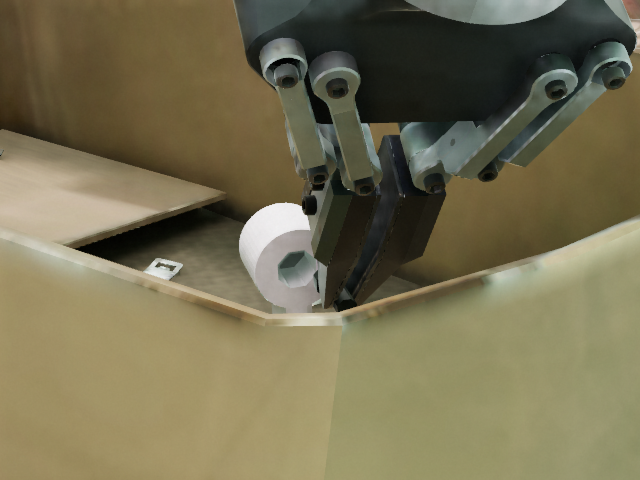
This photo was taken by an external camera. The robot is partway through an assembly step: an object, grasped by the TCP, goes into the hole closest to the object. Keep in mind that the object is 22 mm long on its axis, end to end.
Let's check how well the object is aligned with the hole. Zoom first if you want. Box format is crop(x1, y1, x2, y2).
crop(250, 220, 410, 380)
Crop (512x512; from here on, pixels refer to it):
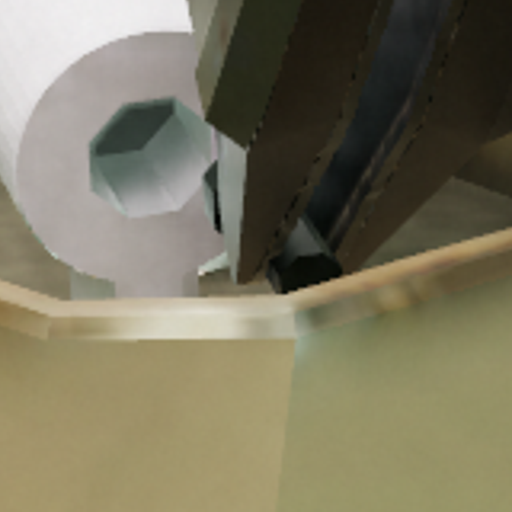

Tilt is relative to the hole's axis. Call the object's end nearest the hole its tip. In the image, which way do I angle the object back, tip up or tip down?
Tip up

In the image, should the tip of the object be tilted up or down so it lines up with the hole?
up
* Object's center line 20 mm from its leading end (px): x=307, y=277
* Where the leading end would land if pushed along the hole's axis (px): x=239, y=171
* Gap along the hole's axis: 0.33 cm
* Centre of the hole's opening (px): x=150, y=157

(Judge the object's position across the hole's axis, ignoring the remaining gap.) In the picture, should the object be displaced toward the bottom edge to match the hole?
No

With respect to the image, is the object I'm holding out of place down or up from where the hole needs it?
down

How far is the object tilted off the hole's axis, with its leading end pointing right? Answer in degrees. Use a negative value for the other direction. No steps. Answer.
1
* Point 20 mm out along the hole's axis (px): x=210, y=253
